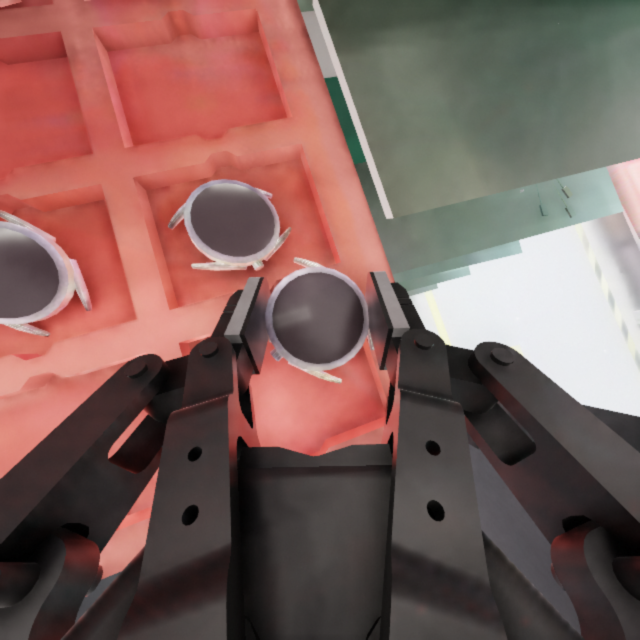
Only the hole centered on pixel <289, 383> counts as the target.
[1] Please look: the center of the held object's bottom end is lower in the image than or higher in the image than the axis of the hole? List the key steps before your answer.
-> Leading end at (316, 319), hole at (289, 383)
Gap along the axis ≈ 11.2 mm
Pushed straight in, it lands at (314, 322)
Its miss has a component of 61.6 px toward the top of the picture
Scale that way ≈ 1.95 px/mm
Offset = 61.6 / 1.95 = 31.6 mm
Final answer: Higher
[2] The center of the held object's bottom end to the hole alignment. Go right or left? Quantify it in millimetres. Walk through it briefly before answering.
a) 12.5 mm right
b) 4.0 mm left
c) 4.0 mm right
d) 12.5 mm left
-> Leading end at (316, 319), hole at (289, 383)
Gap along the axis ≈ 11.2 mm
Pushed straight in, it lands at (314, 322)
Its miss has a component of 24.3 px right
Scale that way ≈ 1.94 px/mm
Offset = 24.3 / 1.94 = 12.5 mm
Final answer: d
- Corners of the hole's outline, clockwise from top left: (175, 334), (348, 283), (397, 430), (221, 500)
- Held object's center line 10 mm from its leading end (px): (319, 317)
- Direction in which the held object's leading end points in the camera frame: [-0.14, 0.12, 0.98]
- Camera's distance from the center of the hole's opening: 12.1 cm
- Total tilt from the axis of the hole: 2°
